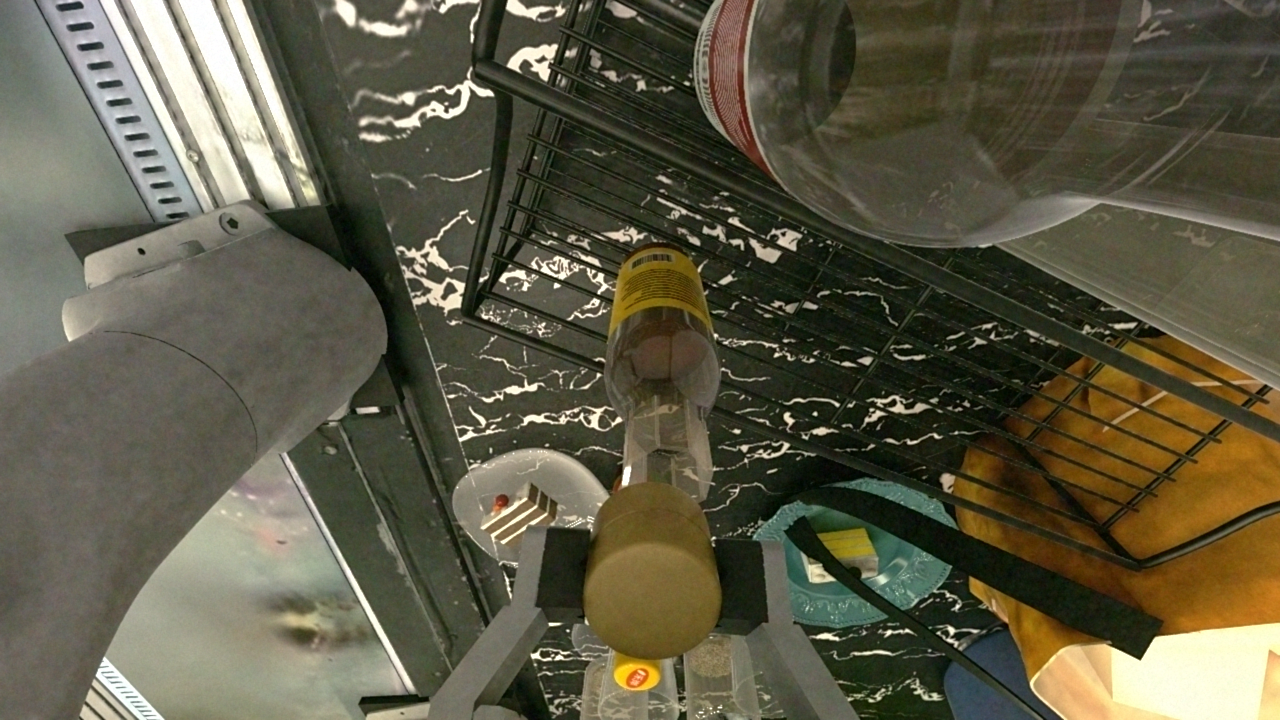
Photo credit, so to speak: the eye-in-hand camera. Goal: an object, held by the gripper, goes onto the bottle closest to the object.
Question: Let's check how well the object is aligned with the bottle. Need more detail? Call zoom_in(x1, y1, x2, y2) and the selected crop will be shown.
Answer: zoom_in(540, 360, 900, 720)
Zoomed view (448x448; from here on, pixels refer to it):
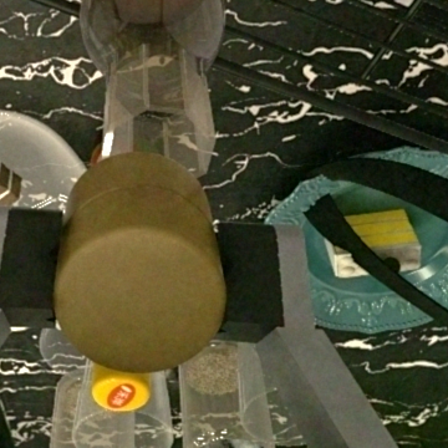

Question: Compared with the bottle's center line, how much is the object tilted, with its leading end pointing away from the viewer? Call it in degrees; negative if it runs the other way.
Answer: 14

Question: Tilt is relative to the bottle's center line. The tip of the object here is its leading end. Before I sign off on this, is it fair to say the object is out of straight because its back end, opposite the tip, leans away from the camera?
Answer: No

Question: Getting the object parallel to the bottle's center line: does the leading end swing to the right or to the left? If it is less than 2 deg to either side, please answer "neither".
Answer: neither

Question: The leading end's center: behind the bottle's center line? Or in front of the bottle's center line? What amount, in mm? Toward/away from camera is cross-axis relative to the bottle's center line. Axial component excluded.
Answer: Behind, 10.0 mm

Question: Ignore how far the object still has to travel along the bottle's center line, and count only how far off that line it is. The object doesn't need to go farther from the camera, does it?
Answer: No, it doesn't.

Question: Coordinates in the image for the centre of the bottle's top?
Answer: (157, 149)

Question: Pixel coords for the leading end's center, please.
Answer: (137, 215)

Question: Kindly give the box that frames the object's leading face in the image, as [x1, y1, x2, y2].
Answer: [64, 149, 209, 278]

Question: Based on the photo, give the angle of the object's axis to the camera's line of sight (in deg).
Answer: 33 deg

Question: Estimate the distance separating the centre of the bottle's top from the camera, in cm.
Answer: 14.1 cm

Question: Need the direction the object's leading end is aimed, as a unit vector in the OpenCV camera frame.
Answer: [0.00, -0.25, 0.97]

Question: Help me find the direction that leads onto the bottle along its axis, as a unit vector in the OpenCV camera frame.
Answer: [0.02, -0.48, 0.88]

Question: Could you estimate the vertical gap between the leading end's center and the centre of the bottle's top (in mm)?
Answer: 8.3 mm

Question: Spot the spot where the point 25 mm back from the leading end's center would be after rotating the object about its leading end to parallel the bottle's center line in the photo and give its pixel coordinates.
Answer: (137, 327)

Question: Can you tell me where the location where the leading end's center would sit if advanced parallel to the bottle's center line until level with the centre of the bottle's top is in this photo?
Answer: (137, 186)

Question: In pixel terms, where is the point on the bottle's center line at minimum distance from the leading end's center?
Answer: (159, 178)

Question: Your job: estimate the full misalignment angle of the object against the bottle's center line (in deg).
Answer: 14 deg
